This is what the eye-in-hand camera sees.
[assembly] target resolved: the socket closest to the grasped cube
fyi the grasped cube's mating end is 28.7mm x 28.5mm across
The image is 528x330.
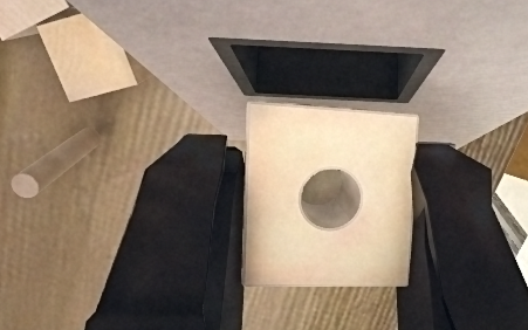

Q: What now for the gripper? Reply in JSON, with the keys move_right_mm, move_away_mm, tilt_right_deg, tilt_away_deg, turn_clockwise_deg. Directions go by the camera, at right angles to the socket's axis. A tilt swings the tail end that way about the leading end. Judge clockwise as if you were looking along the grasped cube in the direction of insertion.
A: {"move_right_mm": 0.3, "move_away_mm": 0.2, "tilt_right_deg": 1, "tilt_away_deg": -13, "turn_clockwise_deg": -8}

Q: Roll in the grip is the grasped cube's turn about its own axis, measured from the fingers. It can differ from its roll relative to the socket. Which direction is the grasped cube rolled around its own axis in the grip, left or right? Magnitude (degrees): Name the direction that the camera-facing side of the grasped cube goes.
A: Right, 5.9°

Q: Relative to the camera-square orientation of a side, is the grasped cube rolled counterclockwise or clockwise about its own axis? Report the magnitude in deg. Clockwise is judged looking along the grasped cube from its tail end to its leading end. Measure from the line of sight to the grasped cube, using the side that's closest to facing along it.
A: Clockwise, 7.8°
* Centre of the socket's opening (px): [327, 76]
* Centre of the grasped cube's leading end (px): [324, 104]
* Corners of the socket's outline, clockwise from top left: [229, 44], [424, 54], [397, 99], [255, 93]
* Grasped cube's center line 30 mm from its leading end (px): [315, 259]
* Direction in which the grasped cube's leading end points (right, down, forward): [0.06, -0.99, -0.09]
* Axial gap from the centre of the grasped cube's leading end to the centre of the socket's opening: 5.5 mm
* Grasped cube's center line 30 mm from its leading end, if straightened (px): [317, 266]
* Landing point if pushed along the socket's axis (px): [325, 76]
